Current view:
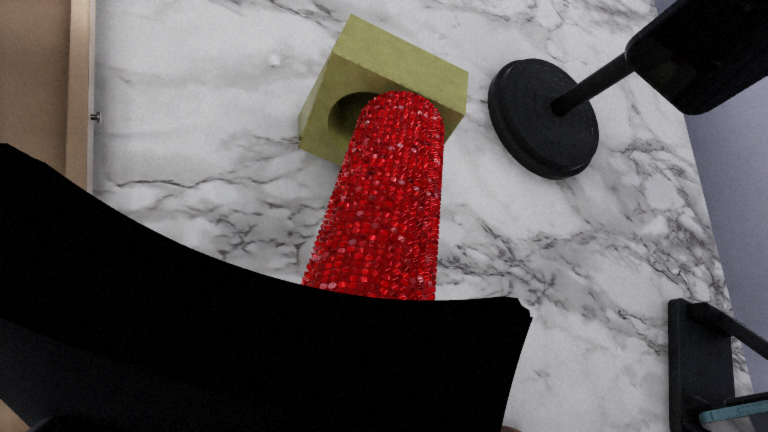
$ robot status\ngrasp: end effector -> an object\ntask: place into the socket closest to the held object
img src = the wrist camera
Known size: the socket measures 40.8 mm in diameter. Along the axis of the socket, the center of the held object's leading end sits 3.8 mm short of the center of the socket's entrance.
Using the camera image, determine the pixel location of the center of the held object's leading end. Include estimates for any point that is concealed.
(401, 127)
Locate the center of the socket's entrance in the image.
(369, 129)
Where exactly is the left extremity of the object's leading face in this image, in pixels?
(360, 116)
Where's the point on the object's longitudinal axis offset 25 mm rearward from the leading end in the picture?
(394, 159)
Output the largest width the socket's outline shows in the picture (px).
86
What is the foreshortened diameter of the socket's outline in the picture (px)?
69
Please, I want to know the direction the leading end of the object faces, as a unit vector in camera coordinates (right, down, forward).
[0.13, -0.67, 0.73]
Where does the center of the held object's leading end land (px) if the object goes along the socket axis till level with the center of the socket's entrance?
(402, 122)
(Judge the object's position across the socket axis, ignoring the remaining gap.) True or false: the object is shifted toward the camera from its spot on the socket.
True
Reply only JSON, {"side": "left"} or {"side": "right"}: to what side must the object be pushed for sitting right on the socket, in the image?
{"side": "left"}
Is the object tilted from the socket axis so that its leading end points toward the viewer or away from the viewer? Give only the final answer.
away
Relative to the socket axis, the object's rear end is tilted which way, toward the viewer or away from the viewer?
toward
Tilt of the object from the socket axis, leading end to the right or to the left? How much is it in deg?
1° left
